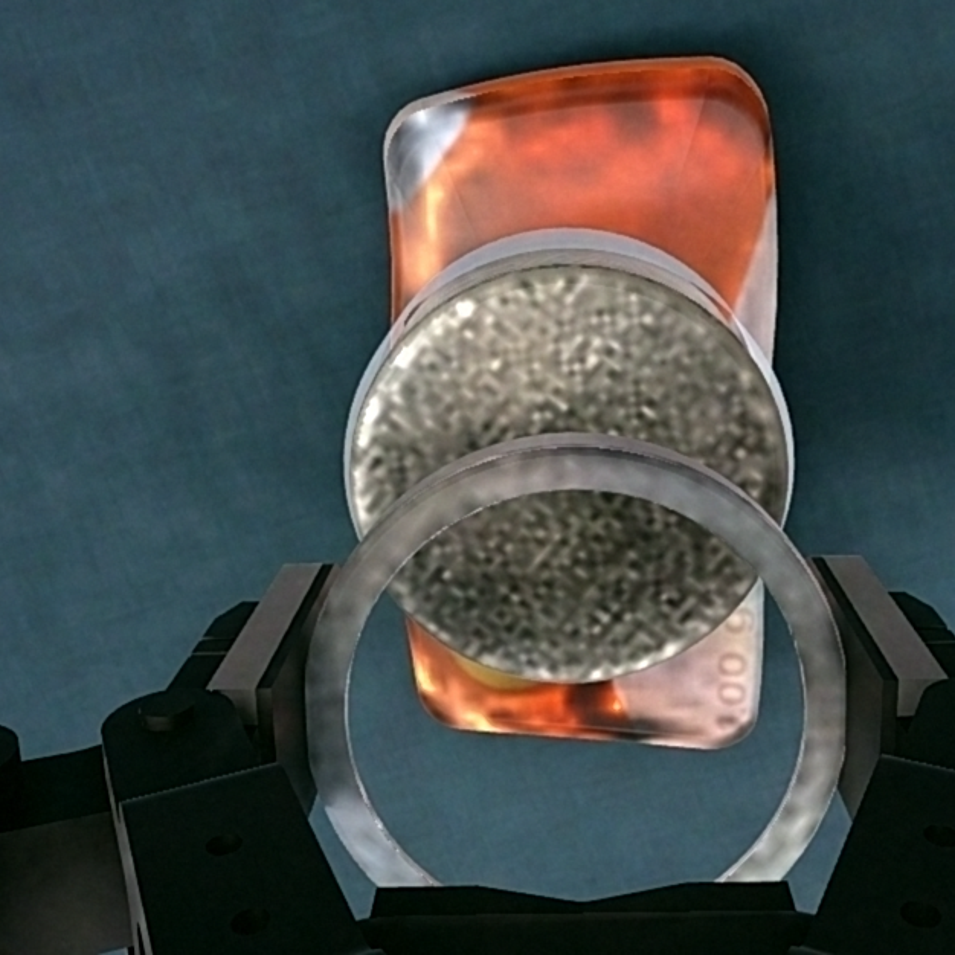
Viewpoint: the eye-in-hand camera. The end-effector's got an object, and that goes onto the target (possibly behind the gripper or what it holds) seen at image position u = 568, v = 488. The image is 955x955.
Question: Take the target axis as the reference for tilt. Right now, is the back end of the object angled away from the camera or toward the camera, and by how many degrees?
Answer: Toward the camera, 7 degrees

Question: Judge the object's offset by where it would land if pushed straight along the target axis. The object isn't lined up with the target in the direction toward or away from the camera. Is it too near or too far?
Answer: Too far

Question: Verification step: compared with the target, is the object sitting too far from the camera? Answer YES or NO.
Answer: YES
